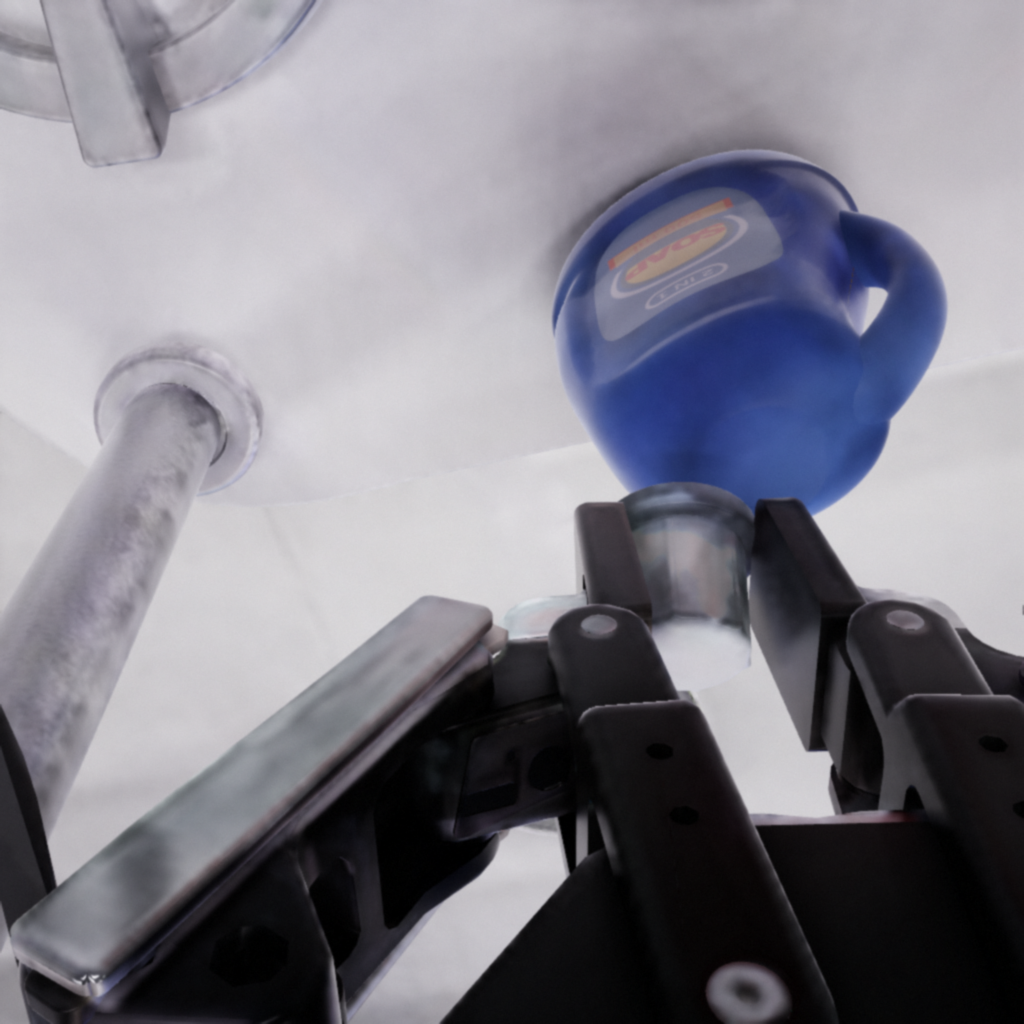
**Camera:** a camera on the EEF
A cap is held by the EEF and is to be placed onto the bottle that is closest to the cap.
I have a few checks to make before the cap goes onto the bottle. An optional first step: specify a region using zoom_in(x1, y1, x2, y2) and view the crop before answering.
zoom_in(320, 280, 840, 800)
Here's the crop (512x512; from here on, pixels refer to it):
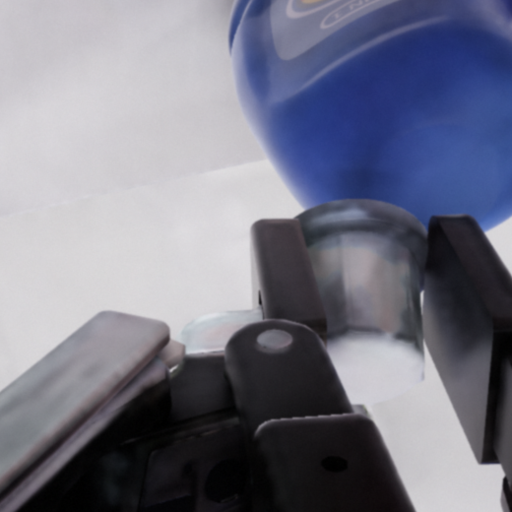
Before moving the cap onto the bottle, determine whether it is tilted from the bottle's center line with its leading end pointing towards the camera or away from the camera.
Towards
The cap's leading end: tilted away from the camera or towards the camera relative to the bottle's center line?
Towards
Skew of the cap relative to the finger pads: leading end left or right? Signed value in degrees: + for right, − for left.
+4
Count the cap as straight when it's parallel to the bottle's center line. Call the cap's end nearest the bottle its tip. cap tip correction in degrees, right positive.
-7
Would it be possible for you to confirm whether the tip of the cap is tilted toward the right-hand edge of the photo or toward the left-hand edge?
It is tilted toward the right-hand edge.
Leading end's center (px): (350, 251)
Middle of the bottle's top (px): (438, 184)
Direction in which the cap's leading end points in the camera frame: [0.04, -0.74, 0.67]
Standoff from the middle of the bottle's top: 12.9 mm
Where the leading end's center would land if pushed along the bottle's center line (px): (341, 210)
